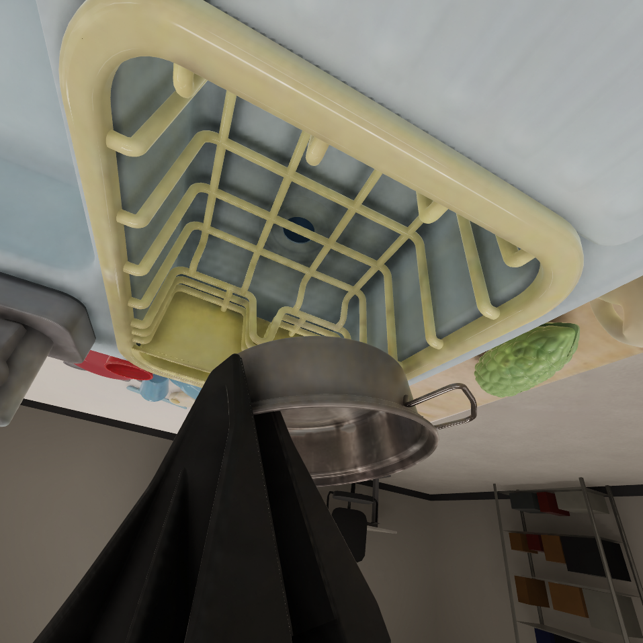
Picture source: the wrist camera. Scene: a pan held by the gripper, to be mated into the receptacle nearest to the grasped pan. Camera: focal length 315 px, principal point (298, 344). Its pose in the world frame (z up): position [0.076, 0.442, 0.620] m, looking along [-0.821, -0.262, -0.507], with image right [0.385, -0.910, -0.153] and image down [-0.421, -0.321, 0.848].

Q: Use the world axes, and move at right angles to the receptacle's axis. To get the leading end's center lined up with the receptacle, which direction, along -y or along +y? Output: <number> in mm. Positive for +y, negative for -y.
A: 23.9
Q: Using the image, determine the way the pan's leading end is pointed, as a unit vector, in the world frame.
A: [-0.17, 0.14, -0.98]
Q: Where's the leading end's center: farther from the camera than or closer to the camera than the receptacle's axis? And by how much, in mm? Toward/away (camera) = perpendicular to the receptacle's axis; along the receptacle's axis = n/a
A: Farther, 15.5 mm
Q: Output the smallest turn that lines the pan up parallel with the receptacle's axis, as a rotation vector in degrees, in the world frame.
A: [-8, -10, 0]
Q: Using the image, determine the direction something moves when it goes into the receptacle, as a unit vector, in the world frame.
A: [0.00, 0.00, -1.00]
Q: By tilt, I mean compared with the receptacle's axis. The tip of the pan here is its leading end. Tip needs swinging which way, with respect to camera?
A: Toward the camera.
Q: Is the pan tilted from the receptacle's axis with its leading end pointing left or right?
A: Left
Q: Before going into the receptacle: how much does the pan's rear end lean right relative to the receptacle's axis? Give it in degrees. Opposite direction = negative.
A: 10.3
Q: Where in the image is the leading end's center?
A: (306, 391)
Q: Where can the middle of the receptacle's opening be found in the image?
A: (271, 338)
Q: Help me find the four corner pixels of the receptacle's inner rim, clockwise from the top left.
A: (82, 6), (579, 280), (316, 418), (131, 365)
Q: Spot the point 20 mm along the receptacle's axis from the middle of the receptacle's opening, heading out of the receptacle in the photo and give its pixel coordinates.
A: (261, 379)
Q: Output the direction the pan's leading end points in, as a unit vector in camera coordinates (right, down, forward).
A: [-0.04, -0.80, 0.60]
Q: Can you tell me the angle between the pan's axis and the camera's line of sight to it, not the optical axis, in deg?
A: 61.9°
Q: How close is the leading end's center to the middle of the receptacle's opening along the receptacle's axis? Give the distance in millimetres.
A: 15.3 mm
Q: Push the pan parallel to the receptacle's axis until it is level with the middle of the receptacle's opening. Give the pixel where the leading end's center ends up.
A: (311, 362)
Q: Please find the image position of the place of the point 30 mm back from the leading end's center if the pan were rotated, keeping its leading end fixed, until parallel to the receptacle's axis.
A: (296, 458)
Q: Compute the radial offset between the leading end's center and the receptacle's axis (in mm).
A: 25.6 mm
